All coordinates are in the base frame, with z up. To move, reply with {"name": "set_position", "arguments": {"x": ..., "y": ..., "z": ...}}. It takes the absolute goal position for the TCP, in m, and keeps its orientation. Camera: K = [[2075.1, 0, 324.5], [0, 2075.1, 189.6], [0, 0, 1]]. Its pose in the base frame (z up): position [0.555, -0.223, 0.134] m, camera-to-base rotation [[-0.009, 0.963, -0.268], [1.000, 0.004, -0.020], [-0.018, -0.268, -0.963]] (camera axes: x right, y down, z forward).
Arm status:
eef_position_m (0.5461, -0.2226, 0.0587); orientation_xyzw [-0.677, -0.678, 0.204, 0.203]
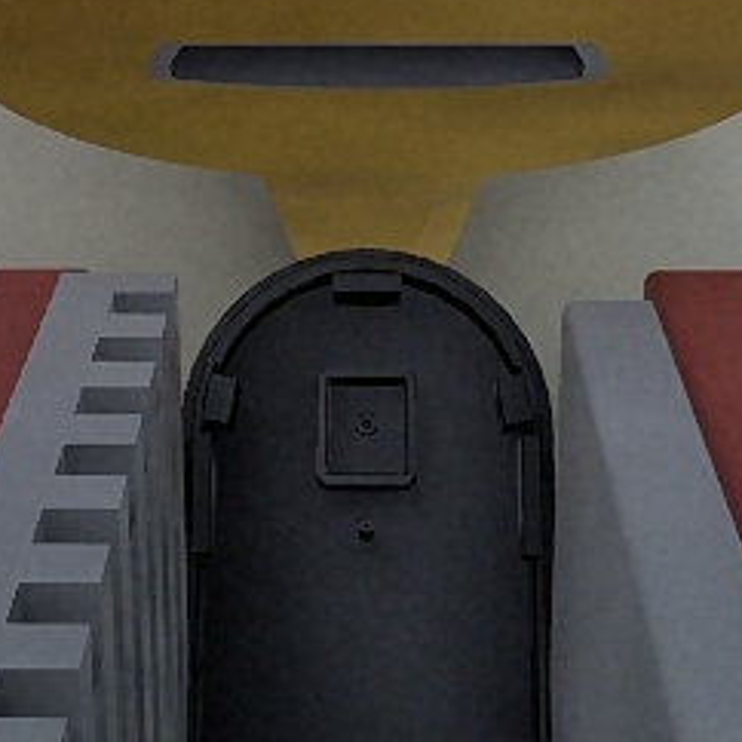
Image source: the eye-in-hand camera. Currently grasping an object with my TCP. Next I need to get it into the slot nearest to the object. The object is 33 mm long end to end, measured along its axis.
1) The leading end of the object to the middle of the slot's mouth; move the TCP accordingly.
{"name": "set_position", "arguments": {"x": 0.5402, "y": -0.2223, "z": 0.0633}}
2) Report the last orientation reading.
[-0.677, -0.678, 0.204, 0.203]
